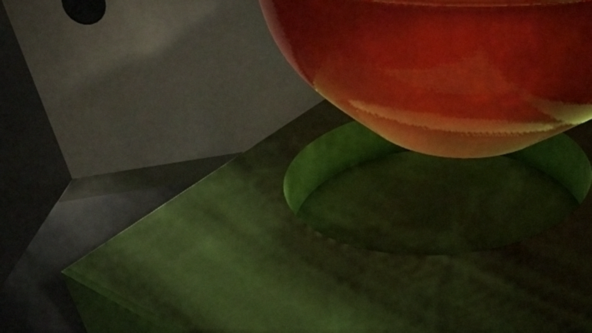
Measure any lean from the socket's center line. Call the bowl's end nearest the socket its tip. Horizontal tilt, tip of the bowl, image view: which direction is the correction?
Right
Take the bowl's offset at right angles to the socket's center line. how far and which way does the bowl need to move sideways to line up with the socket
8 mm left
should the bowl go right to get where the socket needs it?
no
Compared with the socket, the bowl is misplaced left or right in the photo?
Right
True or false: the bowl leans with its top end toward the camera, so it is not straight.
True
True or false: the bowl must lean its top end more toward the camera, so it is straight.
False
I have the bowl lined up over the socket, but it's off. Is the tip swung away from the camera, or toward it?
Away from the camera.
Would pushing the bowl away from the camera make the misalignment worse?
Yes
